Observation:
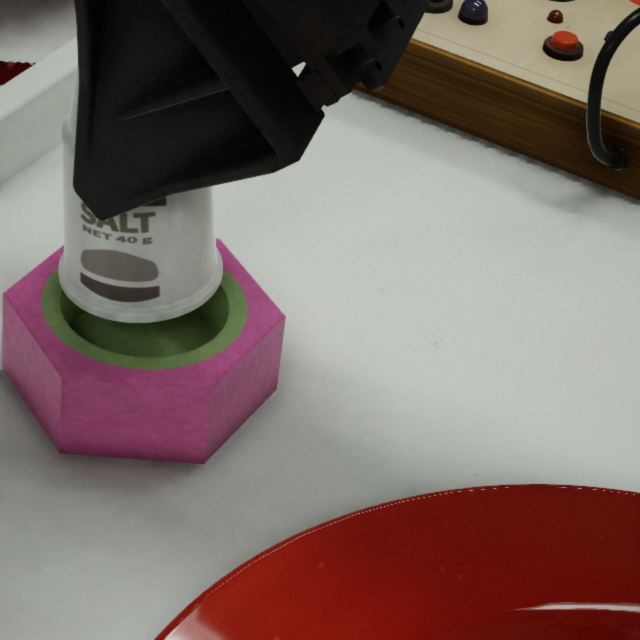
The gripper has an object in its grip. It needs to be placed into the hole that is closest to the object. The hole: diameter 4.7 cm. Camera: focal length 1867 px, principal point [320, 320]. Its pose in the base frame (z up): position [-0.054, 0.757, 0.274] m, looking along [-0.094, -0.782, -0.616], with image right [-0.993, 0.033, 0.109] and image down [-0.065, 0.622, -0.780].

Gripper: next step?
Tilt the object's rear end 5° right, pivoting on its bottom. Move the object 1.7 mm right and 8.5 mm closer to the camera. Then guide it straight in.

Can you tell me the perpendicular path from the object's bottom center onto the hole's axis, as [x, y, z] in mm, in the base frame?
[-1.7, 8.5, 0.0]

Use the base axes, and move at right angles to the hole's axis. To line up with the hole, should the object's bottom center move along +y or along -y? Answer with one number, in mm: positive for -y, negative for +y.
-8.5

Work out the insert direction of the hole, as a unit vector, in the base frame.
[0.00, 0.00, -1.00]

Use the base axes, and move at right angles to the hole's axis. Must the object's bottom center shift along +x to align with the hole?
No

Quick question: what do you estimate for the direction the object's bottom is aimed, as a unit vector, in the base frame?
[-0.08, -0.01, -1.00]

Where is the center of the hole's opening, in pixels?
[145, 303]

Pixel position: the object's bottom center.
[141, 272]

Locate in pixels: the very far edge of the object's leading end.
[144, 224]

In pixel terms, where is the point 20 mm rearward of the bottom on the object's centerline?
[138, 214]

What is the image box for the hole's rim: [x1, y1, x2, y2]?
[59, 252, 229, 357]

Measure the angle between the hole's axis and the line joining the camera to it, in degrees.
52°

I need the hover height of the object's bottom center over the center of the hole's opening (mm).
4.1 mm

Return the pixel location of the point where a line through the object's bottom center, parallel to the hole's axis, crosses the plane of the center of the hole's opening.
[140, 284]
